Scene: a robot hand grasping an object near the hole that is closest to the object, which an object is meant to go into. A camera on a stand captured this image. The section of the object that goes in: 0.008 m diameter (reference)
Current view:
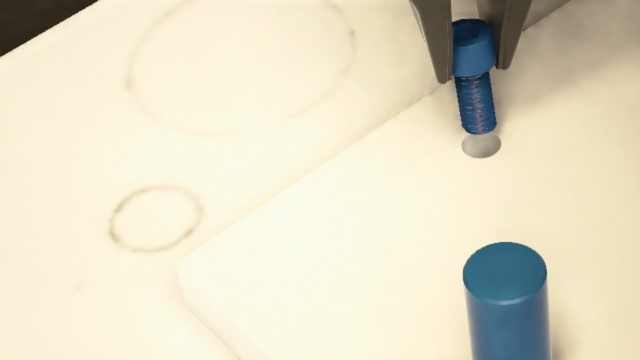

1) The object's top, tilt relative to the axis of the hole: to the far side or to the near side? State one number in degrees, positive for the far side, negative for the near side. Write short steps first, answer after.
If it were straight, the object would be seen about 47° from end-on
It's seen about 57° from end-on
Its top leans 57 - 47 = 10° to the far side, so its leading end points to the near side
Answer: +10
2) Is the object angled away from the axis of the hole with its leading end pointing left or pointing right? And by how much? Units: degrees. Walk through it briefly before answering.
Leading end at (479, 125)
20 mm back along its center line: (468, 51)
If it were straight, that would be at (473, 60)
The difference has a component of 4.5 px left
At about 4.47 px/mm, that's 4.5 / 4.47 = 1.0 mm
Its top leans asin(1.0 / 20) = 3° that way, so its leading end points right
Answer: 3 deg right
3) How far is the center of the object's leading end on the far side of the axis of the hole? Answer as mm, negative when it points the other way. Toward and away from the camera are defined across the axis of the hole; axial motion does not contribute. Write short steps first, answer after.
Leading end at (479, 125), hole at (481, 144)
Gap along the axis ≈ 6.4 mm
Pushed straight in, it lands at (481, 145)
Its miss has a component of 1.0 px to the near side
Scale that way ≈ 2.94 px/mm
Offset = 1.0 / 2.94 = 0.3 mm
Answer: -0.3
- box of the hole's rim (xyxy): [461, 130, 500, 157]
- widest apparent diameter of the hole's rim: 39 px
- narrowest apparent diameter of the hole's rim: 27 px
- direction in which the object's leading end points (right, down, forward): [0.18, 0.81, 0.56]
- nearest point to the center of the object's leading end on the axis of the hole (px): (479, 124)
